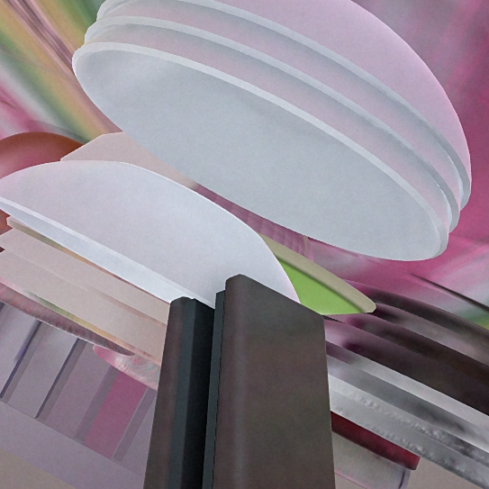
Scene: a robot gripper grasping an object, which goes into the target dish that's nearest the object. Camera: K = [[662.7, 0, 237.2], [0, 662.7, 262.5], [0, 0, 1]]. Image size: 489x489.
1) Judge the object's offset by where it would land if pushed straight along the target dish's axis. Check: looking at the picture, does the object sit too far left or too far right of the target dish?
Too far left
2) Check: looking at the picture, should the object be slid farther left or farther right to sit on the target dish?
Farther right
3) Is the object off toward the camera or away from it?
away
